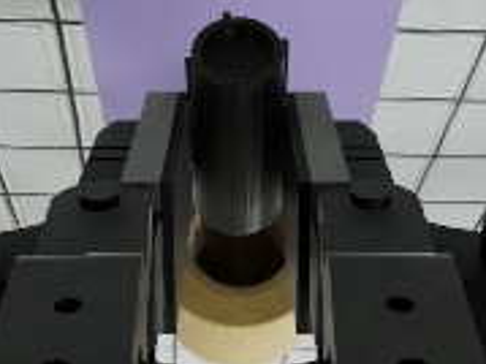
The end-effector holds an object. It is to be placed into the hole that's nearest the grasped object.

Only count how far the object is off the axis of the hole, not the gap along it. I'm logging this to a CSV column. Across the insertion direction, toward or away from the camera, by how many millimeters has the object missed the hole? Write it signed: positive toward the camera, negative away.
2.9
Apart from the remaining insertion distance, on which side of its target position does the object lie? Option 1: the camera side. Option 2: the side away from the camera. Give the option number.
1
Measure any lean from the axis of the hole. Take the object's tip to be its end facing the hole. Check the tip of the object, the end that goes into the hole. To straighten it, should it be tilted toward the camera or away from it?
Away from it
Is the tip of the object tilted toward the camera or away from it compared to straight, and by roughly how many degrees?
Toward the camera, 5°
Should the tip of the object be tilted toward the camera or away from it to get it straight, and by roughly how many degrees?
Away from the camera, 5°
